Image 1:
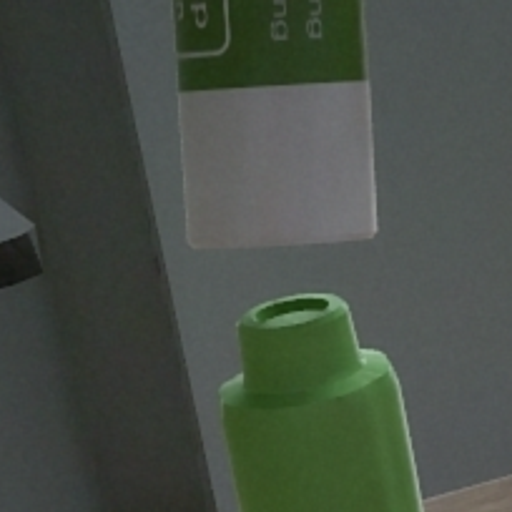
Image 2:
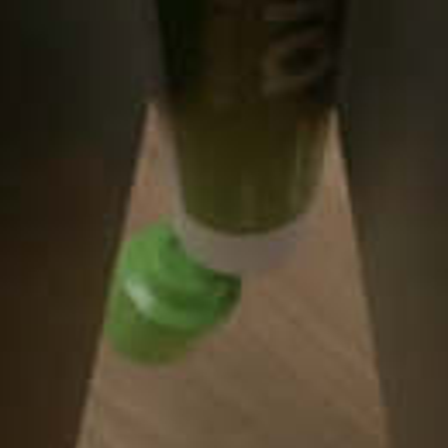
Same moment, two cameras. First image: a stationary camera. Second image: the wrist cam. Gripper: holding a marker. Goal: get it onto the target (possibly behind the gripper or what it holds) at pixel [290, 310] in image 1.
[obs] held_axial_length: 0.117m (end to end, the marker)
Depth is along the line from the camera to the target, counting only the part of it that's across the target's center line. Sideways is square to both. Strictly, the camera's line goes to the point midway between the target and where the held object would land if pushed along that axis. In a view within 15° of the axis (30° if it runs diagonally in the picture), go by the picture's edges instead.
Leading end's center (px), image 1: [283, 243]
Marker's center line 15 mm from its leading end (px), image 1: [272, 76]
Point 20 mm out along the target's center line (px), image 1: [248, 101]
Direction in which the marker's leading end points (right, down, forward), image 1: [0.06, 0.99, 0.11]
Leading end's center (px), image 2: [243, 215]
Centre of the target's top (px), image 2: [194, 256]
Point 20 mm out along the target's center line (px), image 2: [236, 195]
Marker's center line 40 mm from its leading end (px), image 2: [243, 35]
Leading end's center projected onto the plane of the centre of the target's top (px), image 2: [227, 237]
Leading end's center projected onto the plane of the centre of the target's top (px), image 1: [299, 325]
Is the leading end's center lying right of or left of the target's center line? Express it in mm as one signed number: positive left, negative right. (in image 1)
-0.5
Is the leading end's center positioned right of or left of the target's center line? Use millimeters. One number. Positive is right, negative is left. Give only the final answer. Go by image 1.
0.5
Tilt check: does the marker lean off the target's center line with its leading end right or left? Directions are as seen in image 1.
Left
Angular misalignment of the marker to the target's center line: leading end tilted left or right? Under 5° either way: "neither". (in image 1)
Left
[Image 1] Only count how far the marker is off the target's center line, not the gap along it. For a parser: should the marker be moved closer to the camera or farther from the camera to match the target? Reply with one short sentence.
It should be moved farther from the camera.
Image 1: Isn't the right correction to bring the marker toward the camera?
No
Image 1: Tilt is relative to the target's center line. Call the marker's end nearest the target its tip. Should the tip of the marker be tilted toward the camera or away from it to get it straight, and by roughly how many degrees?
Away from the camera, 13.6°
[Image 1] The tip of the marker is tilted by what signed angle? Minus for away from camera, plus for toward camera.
+13.6°
